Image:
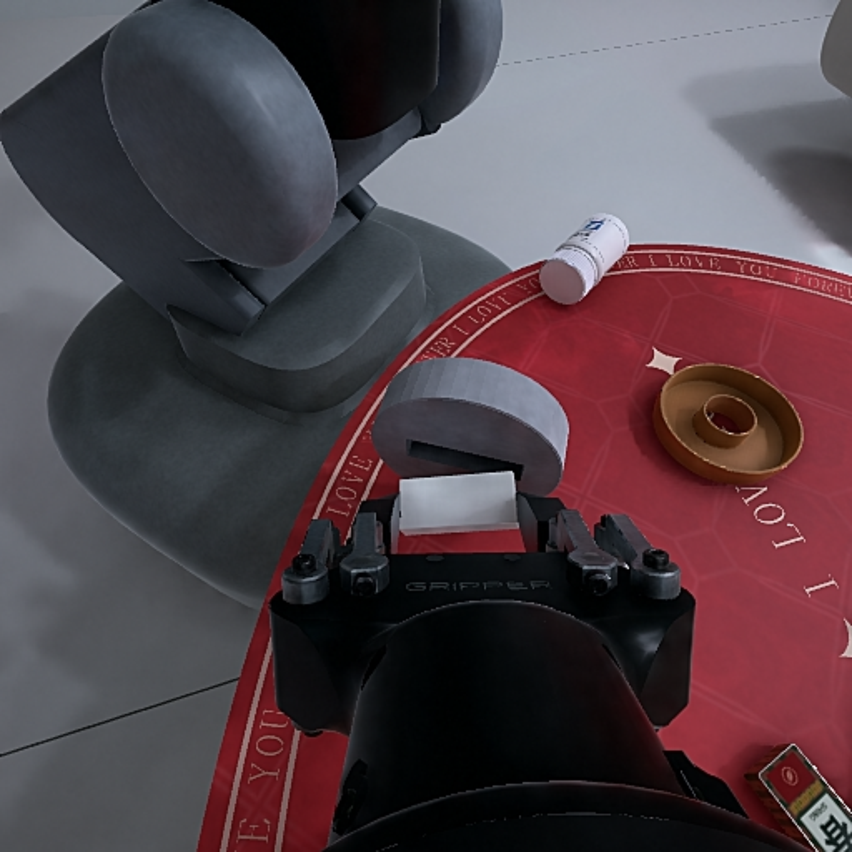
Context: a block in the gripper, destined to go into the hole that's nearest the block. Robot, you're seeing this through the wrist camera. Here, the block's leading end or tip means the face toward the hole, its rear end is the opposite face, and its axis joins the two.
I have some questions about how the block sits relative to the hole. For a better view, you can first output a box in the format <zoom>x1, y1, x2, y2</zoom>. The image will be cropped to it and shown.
<zoom>330, 400, 530, 600</zoom>
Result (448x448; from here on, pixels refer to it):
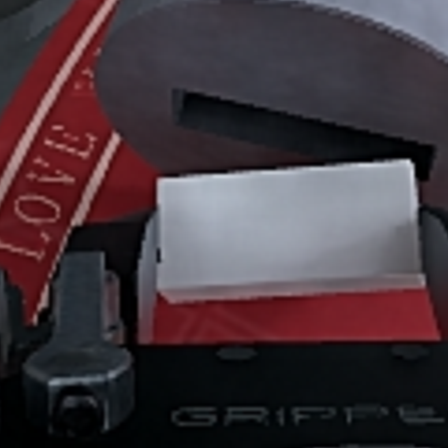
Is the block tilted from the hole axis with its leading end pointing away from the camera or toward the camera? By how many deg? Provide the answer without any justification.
toward, 8°
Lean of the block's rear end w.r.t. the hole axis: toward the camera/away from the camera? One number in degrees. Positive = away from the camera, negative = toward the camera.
8
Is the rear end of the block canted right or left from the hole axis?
right
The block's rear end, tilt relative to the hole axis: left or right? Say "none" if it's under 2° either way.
right
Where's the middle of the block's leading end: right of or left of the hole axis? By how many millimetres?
left, 1 mm
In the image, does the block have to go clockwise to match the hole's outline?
Yes.
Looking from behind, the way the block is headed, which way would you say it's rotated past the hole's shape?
Counterclockwise.
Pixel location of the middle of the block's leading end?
(285, 177)
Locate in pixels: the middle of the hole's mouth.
(300, 135)
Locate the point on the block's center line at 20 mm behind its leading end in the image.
(289, 276)
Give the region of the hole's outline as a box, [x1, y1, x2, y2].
[171, 87, 438, 183]
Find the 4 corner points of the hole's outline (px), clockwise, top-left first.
(171, 87), (438, 146), (427, 183), (173, 125)
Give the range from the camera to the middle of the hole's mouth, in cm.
24.1 cm
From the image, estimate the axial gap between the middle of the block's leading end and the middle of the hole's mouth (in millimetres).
10 mm
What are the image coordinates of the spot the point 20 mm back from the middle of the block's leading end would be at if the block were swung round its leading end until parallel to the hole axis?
(262, 267)
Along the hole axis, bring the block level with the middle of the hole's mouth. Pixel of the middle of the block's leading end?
(297, 134)
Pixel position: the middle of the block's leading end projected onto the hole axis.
(289, 178)
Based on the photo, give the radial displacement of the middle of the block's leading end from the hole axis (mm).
1 mm
